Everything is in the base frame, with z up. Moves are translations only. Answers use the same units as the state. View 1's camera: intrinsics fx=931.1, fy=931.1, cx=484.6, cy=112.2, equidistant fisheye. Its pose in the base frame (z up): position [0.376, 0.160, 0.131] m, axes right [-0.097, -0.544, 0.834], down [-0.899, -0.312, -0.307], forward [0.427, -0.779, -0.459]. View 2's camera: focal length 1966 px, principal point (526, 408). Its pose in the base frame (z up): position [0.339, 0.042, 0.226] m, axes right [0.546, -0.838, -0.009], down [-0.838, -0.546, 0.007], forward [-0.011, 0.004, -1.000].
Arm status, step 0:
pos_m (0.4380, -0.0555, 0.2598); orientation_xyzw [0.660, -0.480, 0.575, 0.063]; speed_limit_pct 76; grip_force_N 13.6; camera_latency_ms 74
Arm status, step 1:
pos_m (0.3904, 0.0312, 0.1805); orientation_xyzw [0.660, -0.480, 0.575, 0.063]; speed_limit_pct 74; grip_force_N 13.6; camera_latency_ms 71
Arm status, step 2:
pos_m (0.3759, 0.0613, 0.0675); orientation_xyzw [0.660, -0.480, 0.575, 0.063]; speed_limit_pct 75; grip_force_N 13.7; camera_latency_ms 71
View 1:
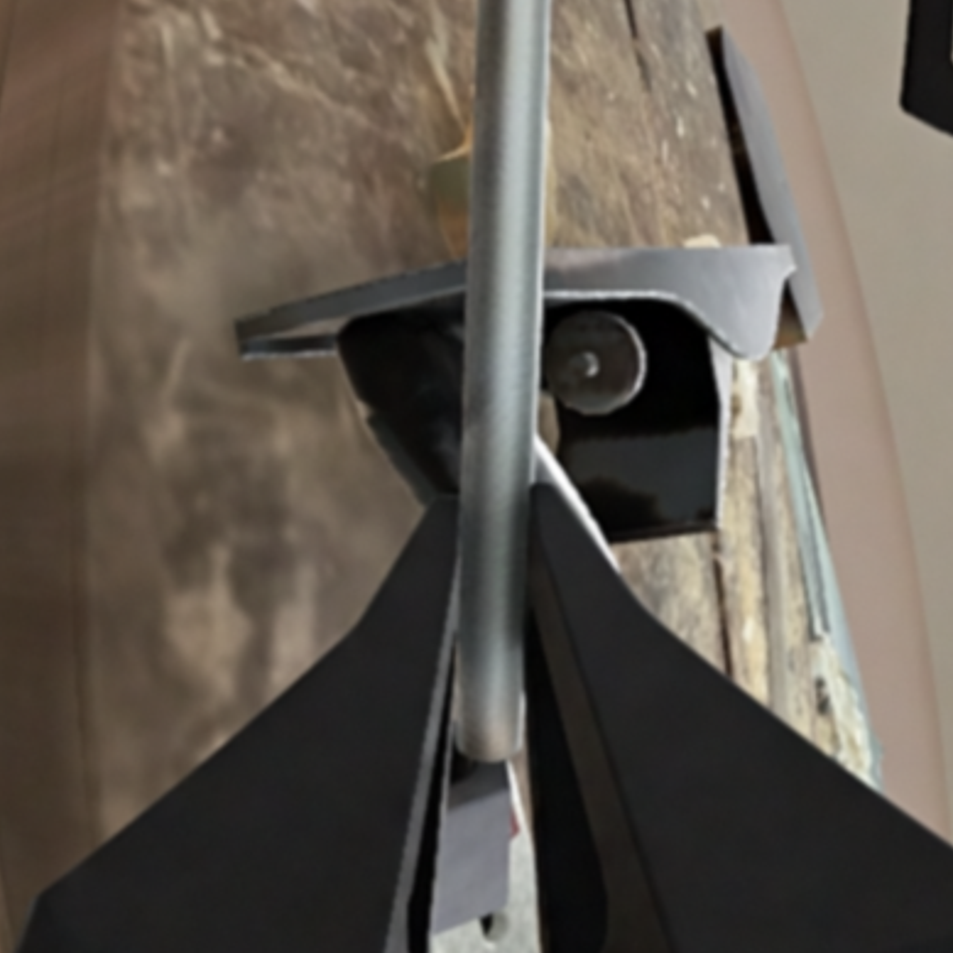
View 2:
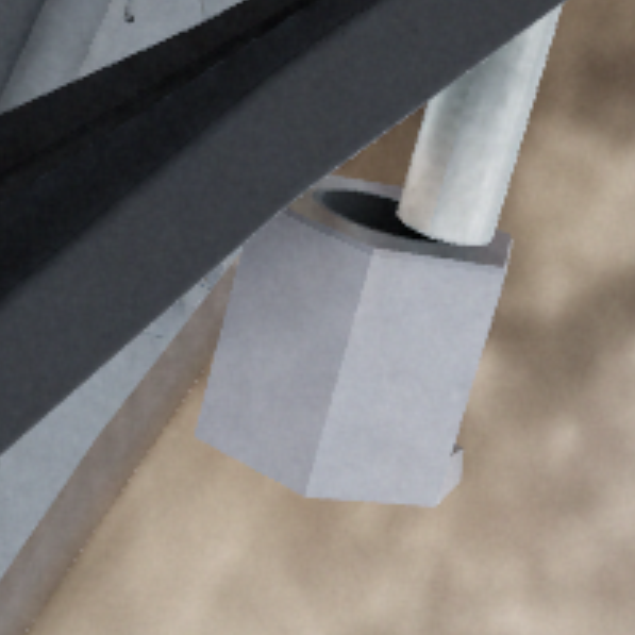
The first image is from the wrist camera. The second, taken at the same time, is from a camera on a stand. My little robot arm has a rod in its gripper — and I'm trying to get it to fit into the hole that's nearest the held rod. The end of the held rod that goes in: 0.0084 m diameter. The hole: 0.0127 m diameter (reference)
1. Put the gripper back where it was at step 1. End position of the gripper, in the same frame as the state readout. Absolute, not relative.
(0.3904, 0.0312, 0.1805)

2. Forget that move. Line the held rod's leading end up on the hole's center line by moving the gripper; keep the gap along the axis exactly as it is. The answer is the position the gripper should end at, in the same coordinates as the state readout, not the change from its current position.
(0.3764, 0.0670, 0.0611)
